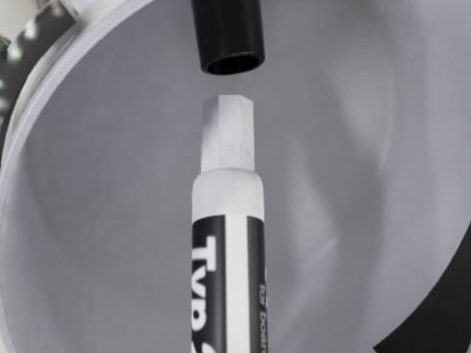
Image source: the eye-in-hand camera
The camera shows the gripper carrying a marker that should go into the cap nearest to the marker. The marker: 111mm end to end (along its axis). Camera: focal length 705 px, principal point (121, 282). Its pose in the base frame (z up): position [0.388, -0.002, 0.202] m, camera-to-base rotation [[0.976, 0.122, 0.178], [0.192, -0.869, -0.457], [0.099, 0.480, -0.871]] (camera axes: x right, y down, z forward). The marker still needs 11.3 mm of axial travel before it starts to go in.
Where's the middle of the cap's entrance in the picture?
(233, 65)

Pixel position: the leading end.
(226, 106)

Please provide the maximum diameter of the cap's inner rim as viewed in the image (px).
53

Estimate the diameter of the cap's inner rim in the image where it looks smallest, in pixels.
18

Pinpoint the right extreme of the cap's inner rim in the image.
(259, 61)

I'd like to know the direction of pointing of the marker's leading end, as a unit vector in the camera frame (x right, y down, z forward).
[0.02, -0.98, 0.21]

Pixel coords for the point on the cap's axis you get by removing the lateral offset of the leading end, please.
(238, 109)

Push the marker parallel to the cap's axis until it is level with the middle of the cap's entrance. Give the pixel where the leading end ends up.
(221, 61)

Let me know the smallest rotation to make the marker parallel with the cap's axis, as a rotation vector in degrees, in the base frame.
[7, 6, 6]

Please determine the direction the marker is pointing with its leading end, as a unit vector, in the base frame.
[-0.06, 0.76, -0.65]

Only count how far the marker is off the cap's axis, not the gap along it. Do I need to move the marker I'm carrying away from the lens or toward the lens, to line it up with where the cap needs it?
I need to move it away from the lens.

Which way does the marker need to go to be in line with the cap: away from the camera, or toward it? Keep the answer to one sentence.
It needs to go away from the camera.

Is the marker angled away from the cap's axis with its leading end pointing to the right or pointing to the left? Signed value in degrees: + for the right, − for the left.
5.0

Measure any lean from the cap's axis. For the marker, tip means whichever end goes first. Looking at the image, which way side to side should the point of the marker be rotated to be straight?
Left

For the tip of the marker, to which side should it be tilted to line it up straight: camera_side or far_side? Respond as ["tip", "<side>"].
["tip", "camera_side"]

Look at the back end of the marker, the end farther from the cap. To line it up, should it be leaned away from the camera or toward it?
Away

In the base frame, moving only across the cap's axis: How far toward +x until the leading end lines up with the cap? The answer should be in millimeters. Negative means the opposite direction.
4
